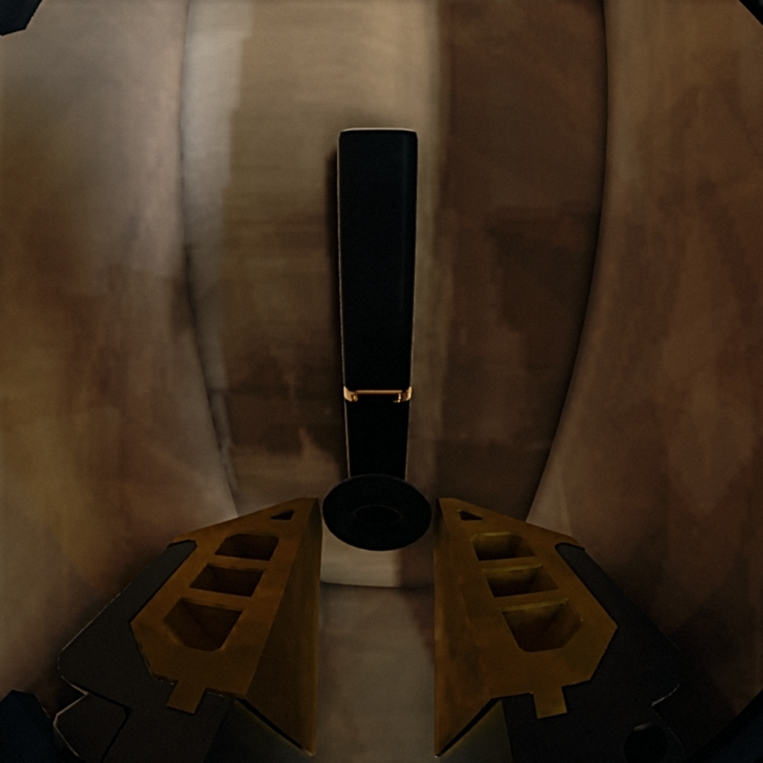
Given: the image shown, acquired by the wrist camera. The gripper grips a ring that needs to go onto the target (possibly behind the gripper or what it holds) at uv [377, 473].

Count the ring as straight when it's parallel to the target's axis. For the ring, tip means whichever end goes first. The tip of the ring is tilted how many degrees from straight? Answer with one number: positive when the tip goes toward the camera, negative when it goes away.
+5°
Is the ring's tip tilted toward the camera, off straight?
Yes.
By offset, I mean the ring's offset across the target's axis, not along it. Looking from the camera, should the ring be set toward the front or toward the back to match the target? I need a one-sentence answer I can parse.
It should be set toward the front.
